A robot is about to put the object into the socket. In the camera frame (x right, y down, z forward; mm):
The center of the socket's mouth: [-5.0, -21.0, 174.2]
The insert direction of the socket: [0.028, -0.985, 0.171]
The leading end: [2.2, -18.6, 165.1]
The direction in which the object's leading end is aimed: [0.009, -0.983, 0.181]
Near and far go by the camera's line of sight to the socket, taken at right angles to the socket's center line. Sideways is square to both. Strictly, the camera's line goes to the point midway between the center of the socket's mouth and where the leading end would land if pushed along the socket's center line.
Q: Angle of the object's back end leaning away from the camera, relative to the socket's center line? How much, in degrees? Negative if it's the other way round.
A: -1
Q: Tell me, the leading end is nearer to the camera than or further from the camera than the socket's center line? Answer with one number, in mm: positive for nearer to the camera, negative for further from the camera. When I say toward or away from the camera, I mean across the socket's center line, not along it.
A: 8.7
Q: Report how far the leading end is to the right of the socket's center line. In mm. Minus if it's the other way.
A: 7.2
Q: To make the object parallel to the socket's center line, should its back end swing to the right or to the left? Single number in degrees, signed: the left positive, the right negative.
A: 1
